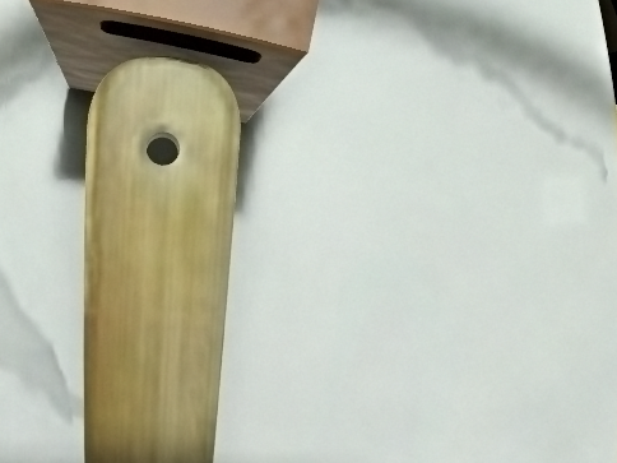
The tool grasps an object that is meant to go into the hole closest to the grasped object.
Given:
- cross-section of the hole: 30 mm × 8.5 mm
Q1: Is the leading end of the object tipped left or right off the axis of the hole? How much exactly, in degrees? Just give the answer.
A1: 8 deg left
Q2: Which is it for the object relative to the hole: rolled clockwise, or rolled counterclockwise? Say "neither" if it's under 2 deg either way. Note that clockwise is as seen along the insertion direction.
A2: neither
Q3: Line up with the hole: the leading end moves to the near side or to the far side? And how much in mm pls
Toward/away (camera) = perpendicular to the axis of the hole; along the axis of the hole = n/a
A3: 3.8 mm to the near side
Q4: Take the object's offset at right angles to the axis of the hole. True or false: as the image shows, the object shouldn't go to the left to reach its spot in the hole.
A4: True
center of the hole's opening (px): [180, 40]
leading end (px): [168, 58]
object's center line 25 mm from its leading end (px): [159, 188]
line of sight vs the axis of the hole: 72 deg
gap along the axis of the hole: 2.9 mm
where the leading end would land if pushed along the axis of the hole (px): [171, 45]
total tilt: 9 deg
